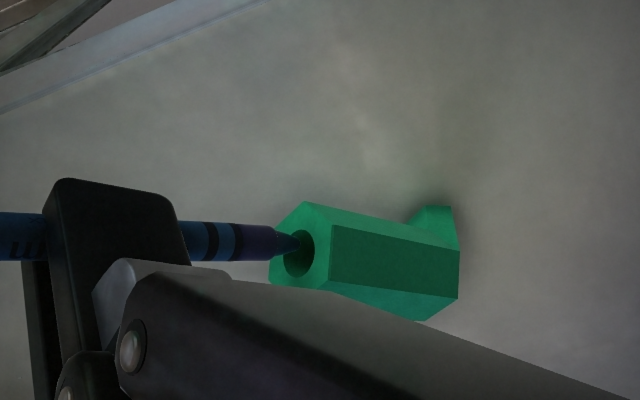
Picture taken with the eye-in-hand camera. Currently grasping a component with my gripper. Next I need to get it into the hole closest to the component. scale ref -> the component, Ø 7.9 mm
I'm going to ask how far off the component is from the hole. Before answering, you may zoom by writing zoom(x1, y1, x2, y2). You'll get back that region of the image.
zoom(190, 170, 330, 310)
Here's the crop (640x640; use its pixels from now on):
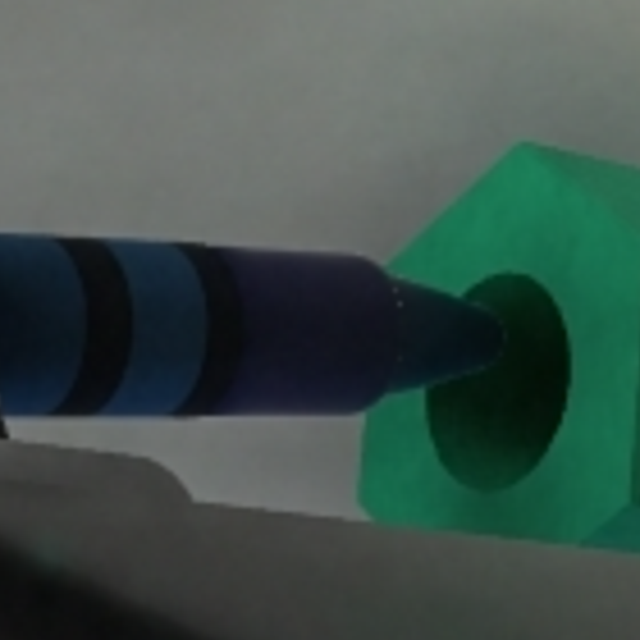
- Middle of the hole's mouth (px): (496, 381)
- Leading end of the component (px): (495, 338)
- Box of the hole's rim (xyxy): [426, 271, 570, 492]
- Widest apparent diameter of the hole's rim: 222 px
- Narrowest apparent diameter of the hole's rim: 141 px
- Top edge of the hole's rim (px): (515, 272)
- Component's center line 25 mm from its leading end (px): (69, 327)
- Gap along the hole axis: 0.7 mm
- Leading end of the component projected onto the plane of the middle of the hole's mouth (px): (505, 339)
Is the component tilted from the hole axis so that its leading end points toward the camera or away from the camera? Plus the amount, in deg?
Away, 3°
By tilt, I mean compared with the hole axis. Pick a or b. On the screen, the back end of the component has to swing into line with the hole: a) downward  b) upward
b
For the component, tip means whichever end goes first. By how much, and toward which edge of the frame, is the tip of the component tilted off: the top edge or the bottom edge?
7° toward the top edge
